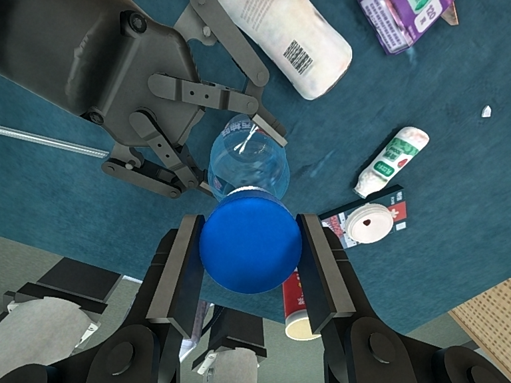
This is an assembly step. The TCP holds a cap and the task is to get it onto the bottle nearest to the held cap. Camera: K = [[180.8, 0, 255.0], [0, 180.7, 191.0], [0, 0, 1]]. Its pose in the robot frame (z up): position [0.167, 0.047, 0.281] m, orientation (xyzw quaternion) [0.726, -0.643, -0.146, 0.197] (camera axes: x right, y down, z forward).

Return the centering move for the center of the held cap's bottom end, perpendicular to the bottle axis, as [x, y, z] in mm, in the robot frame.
[-0.2, -0.2, 0.0]
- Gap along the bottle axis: 14 mm
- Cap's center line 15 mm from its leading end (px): (251, 243)
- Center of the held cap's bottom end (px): (250, 229)
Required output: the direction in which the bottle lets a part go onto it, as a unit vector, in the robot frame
[0.00, 0.00, -1.00]
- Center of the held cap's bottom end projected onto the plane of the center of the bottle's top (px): (250, 212)
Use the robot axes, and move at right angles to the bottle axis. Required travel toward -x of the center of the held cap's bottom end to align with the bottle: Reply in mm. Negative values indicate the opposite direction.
0
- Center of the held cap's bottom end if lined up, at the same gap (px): (250, 230)
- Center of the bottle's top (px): (250, 213)
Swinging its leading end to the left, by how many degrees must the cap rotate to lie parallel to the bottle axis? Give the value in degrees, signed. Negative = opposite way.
-1
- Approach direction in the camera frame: [-0.04, -0.47, 0.88]
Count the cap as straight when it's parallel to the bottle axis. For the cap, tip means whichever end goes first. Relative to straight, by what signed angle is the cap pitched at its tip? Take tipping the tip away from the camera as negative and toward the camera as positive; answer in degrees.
-19°
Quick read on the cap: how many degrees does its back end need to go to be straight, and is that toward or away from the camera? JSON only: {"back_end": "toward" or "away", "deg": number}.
{"back_end": "away", "deg": 19}
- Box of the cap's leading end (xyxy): [208, 189, 291, 267]
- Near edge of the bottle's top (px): (249, 186)
